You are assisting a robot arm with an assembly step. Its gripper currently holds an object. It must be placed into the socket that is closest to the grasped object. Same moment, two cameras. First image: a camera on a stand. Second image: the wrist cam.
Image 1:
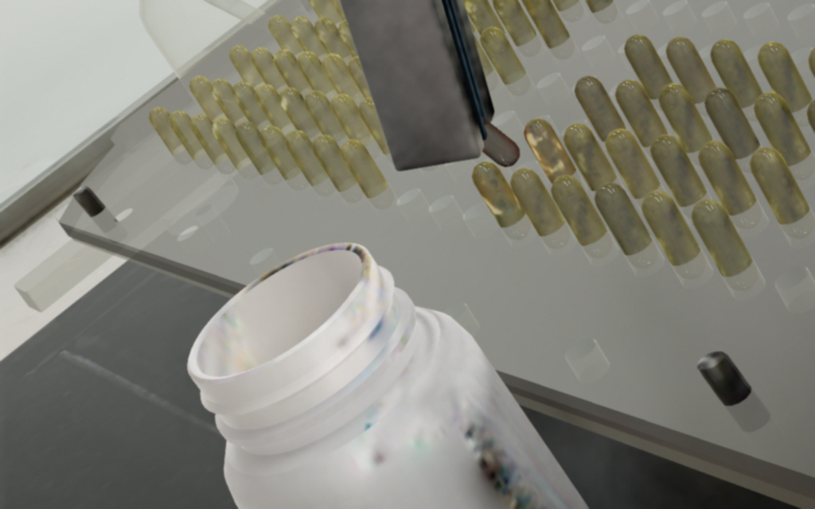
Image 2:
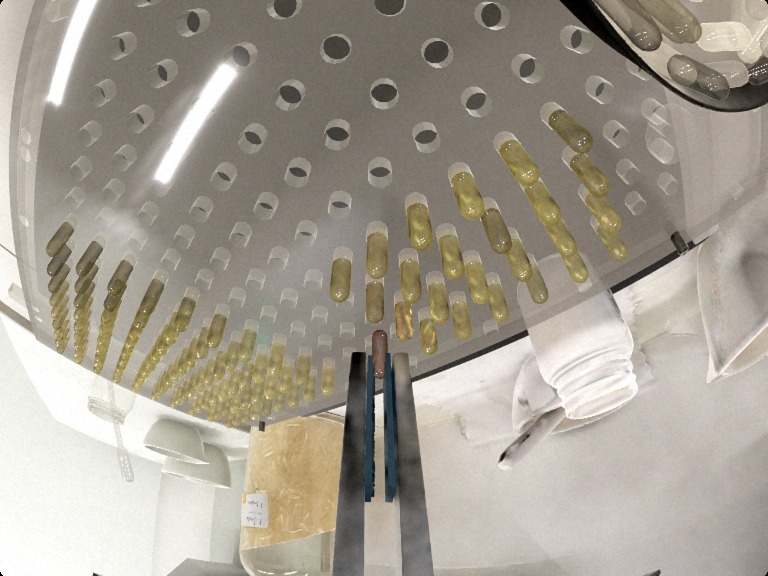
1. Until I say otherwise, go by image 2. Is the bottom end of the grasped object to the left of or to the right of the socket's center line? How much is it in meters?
right, 0.0026 m
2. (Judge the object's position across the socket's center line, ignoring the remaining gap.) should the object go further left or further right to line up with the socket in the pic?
further left
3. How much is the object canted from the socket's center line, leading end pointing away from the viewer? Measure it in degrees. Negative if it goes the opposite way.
-21
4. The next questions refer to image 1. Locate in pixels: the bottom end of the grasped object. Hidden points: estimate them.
(516, 161)
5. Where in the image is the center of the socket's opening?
(525, 168)
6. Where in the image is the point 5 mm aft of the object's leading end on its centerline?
(499, 147)
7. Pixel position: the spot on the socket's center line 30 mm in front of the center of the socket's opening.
(459, 58)
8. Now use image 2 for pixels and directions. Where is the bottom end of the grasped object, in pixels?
(379, 329)
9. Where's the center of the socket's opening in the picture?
(373, 322)
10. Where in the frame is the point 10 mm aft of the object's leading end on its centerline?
(379, 354)
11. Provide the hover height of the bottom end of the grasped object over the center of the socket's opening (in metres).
0.0035 m
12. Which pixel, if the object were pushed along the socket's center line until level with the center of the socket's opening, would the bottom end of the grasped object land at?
(379, 322)
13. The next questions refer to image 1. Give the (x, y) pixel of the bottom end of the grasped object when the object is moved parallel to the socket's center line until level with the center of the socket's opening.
(524, 174)
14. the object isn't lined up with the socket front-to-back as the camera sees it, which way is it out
forward, toward the camera
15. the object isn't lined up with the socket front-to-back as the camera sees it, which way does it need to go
back, away from the camera
